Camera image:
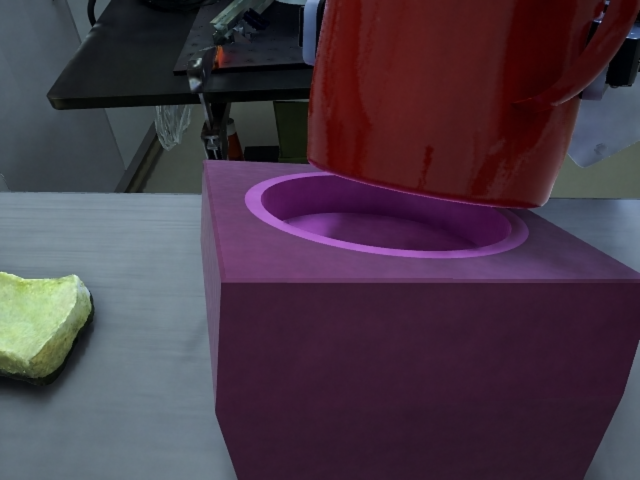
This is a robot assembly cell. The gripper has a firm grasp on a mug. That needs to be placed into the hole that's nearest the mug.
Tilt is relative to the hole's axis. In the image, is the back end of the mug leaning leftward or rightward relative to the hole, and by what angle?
Rightward, 3°

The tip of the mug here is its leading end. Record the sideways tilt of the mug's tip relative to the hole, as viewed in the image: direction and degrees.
Left, 3°

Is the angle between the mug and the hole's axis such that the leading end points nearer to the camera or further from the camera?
nearer

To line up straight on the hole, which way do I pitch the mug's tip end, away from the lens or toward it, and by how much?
Away from the lens, 7°

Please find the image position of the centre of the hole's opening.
(383, 206)

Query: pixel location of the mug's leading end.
(420, 183)

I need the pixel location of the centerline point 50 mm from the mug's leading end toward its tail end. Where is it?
(453, 24)

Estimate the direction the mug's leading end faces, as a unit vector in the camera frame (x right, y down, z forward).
[-0.17, 0.96, 0.22]

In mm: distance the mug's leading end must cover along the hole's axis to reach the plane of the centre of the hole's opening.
9.1 mm

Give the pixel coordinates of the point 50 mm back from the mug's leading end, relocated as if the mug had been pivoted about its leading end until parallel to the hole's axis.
(445, 21)

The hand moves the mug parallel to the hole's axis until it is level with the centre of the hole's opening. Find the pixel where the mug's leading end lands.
(416, 210)
